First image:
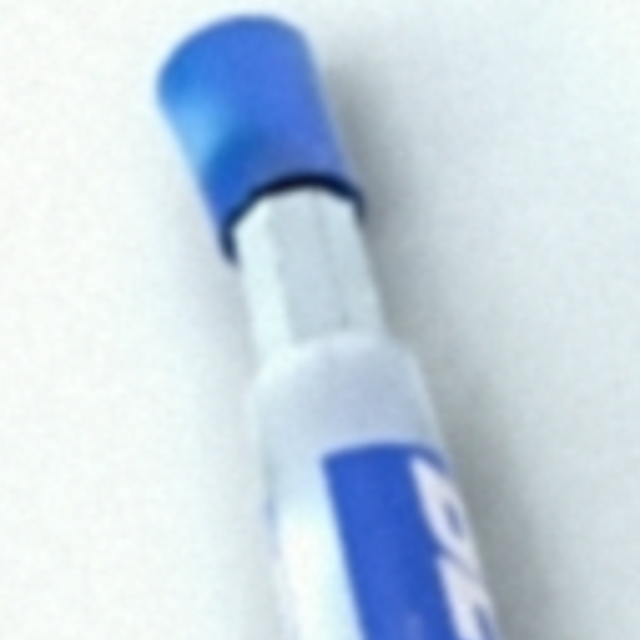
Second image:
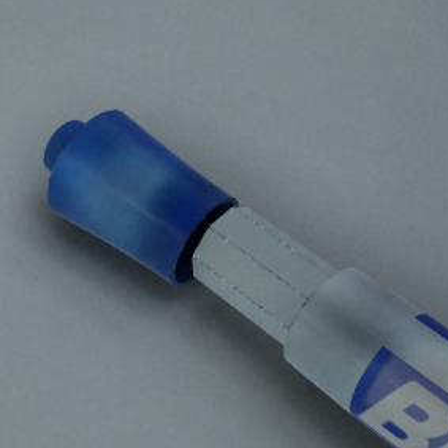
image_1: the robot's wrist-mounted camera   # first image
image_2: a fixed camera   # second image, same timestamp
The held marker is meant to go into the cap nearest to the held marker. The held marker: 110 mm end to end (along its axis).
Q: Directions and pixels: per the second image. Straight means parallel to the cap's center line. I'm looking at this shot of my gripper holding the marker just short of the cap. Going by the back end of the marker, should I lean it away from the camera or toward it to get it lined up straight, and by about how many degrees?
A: Away from the camera, 6°
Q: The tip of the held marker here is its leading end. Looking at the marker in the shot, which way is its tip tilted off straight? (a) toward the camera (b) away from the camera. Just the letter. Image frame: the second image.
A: b
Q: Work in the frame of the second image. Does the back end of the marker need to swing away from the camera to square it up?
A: Yes
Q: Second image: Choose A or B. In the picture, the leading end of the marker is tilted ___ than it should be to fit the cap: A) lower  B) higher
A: B
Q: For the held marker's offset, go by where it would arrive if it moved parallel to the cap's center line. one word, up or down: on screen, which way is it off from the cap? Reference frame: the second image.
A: up
